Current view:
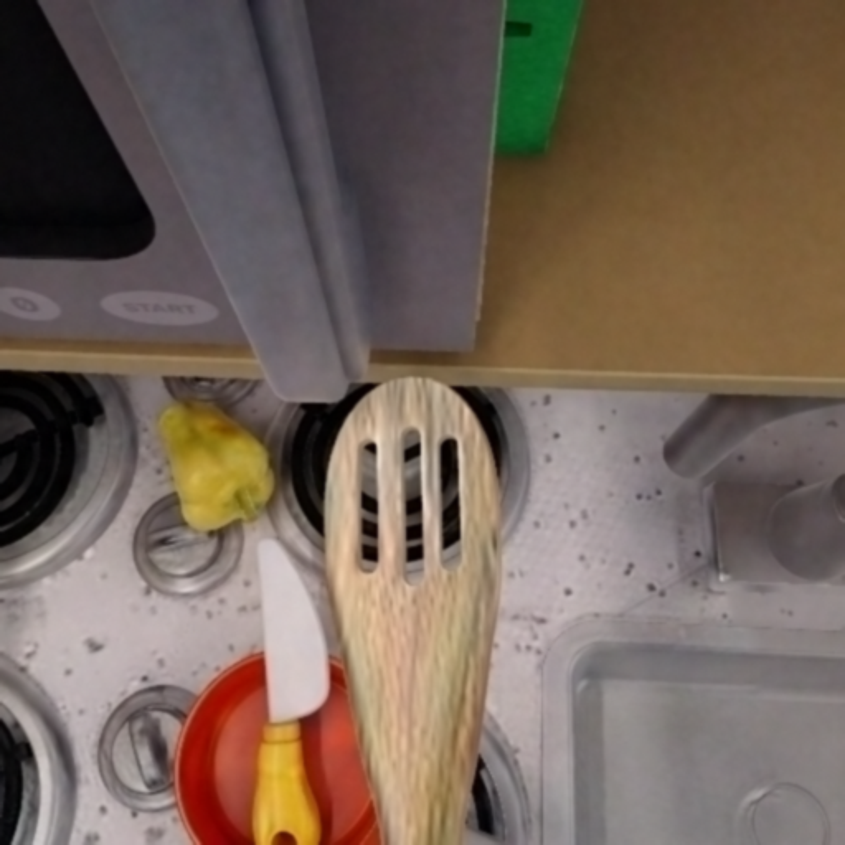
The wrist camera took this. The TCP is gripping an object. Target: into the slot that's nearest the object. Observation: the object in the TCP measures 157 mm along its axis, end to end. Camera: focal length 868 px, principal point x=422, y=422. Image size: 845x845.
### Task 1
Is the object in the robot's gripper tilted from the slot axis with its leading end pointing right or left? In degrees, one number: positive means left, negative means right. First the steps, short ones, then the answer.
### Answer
Leading end at x=407, y=377
50 mm back along its center line: x=413, y=657
If it were straight, that would be at x=413, y=656
The difference has a component of 0.7 px left
At about 6.02 px/mm, that's 0.7 / 6.02 = 0.1 mm
Its rear end leans asin(0.1 / 50) = 0° that way
Final answer: 0

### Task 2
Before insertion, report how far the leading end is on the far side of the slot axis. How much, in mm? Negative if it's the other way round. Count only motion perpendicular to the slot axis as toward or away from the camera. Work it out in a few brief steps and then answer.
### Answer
Leading end at x=407, y=377, slot at x=453, y=28
Gap along the axis ≈ 75.0 mm
Pushed straight in, it lands at x=400, y=59
Its miss has a component of 28.7 px to the far side
Scale that way ≈ 3.61 px/mm
Offset = 28.7 / 3.61 = 8.0 mm
Final answer: +8.0

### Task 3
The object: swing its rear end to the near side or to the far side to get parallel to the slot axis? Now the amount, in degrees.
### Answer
Near side, 4°
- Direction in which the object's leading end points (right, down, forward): [-0.03, -0.96, 0.29]
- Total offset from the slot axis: 13.9 mm
